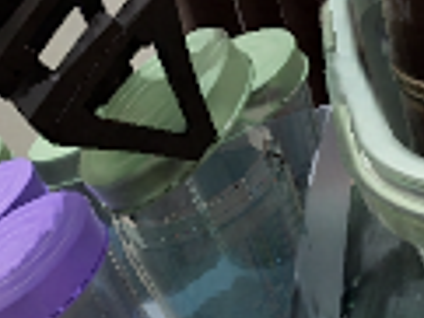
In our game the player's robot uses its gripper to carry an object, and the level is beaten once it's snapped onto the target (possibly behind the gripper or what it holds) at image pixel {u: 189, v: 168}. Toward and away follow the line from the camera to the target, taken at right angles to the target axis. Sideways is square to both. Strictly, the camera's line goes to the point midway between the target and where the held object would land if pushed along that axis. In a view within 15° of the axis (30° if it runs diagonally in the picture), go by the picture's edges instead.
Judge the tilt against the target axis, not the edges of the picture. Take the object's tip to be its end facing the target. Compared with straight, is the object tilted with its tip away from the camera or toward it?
It's tilted with its tip away from the camera.

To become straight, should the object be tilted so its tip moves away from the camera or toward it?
It should be tilted so its tip moves toward the camera.

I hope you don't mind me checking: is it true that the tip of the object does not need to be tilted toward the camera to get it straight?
No

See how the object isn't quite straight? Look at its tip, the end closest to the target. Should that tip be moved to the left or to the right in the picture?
Left

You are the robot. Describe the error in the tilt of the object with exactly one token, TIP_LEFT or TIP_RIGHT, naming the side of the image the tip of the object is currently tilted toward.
TIP_RIGHT

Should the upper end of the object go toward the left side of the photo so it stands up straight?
No
